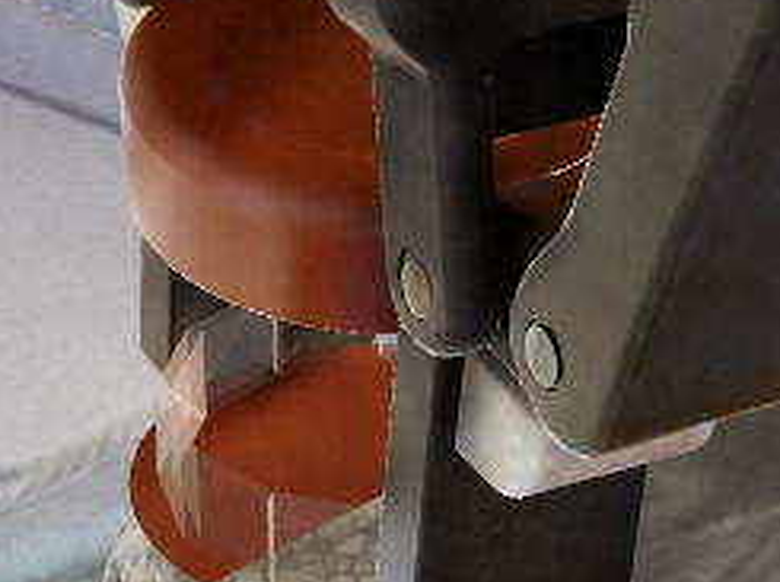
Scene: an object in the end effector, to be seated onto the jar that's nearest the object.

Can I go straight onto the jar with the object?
Not yet. Swing the object's top 4.0° to the far side, pivoting on its leading end. Shift the object 1 mm left and 2 mm to the near side. Then push it straight on.
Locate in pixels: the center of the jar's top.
(381, 386)
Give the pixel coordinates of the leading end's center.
(396, 179)
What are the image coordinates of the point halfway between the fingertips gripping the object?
(374, 512)
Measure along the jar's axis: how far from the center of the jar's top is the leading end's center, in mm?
20 mm
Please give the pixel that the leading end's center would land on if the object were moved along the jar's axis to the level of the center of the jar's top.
(397, 375)
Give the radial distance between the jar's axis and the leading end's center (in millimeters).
2 mm
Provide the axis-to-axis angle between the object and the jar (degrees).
4.1°
